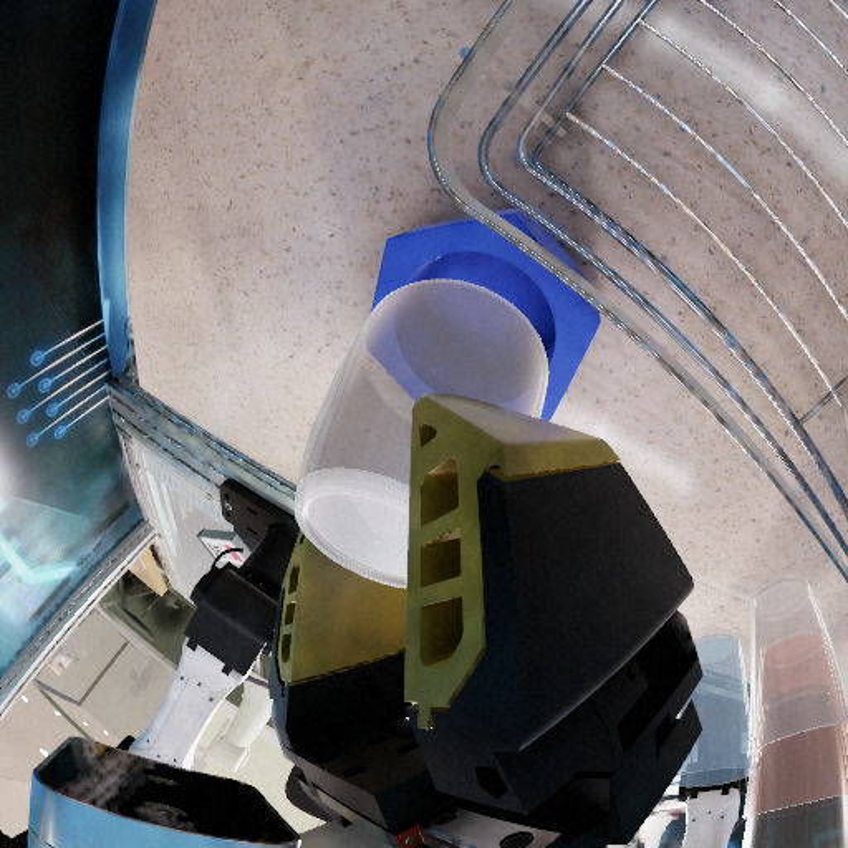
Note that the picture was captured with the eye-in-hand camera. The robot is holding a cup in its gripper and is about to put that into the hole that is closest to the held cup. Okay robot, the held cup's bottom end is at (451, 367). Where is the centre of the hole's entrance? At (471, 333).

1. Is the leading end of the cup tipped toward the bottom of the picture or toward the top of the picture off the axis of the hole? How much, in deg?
up, 8 degrees
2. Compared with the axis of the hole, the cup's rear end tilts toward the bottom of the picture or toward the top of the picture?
down
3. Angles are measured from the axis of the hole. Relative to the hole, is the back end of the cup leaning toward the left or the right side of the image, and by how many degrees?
Toward the right side, 3 degrees
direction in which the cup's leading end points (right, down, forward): [0.29, -0.66, 0.70]
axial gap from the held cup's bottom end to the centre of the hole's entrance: 36 mm
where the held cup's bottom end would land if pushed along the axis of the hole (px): (473, 334)
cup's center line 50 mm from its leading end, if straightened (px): (401, 442)
